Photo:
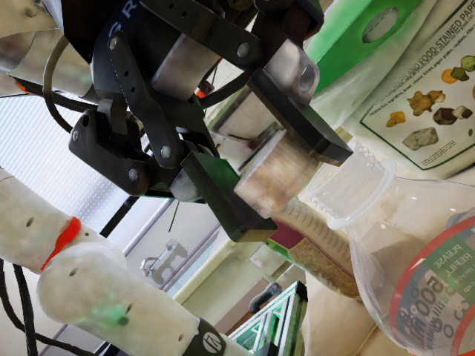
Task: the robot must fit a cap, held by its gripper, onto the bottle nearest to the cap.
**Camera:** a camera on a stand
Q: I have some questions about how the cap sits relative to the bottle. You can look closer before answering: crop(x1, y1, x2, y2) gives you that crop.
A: crop(170, 110, 390, 330)
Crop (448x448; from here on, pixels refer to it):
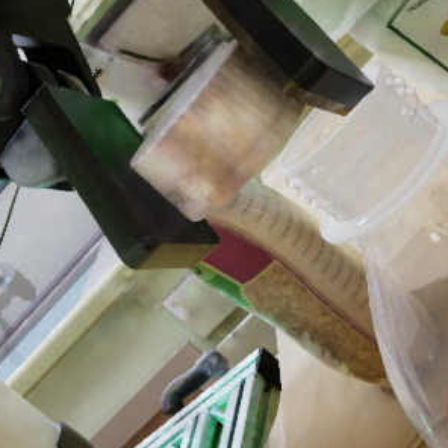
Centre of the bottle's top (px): (326, 117)
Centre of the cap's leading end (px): (250, 153)
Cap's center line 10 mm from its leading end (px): (205, 116)
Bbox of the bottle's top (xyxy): [276, 62, 379, 173]
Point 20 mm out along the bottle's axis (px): (238, 42)
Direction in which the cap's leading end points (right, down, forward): [0.76, 0.64, 0.07]
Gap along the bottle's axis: 6.2 mm
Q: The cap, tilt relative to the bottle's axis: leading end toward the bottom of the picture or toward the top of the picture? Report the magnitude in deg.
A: 0°
